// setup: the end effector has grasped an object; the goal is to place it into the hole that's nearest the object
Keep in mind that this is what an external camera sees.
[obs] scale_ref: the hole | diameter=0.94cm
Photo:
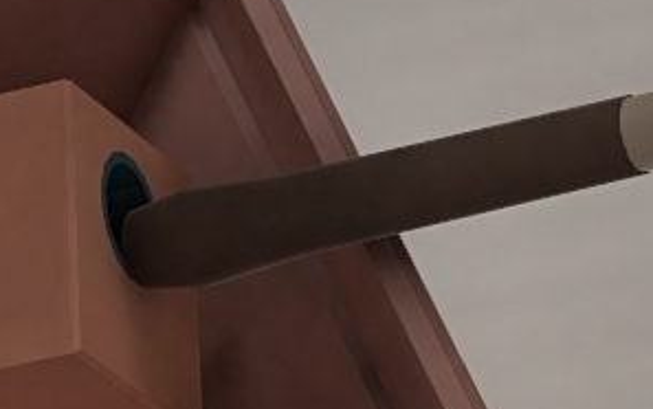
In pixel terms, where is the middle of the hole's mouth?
[131, 218]
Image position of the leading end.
[141, 250]
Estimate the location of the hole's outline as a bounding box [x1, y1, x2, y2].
[106, 162, 155, 274]
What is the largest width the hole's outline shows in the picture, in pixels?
114 px
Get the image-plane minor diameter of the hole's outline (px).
44 px
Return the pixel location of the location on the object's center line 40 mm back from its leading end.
[575, 149]
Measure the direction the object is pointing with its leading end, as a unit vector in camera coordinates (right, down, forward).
[-0.88, 0.21, 0.43]
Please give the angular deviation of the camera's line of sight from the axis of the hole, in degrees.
67.3°
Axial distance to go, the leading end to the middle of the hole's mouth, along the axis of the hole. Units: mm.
1 mm
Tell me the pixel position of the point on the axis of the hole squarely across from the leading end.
[137, 217]
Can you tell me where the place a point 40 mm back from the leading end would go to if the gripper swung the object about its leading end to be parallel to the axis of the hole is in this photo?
[589, 152]
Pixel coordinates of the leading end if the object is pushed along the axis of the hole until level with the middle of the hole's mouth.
[135, 252]
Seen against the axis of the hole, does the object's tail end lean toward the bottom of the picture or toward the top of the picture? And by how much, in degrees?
up, 0.8°
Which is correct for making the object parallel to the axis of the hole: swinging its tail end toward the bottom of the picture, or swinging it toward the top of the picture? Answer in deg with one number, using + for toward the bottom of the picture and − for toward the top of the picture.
0.8
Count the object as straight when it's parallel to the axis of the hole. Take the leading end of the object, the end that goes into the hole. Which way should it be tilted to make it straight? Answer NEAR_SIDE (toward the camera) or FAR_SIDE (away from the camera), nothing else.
NEAR_SIDE
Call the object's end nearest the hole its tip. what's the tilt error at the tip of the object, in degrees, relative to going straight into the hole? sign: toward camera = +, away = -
-4.3°
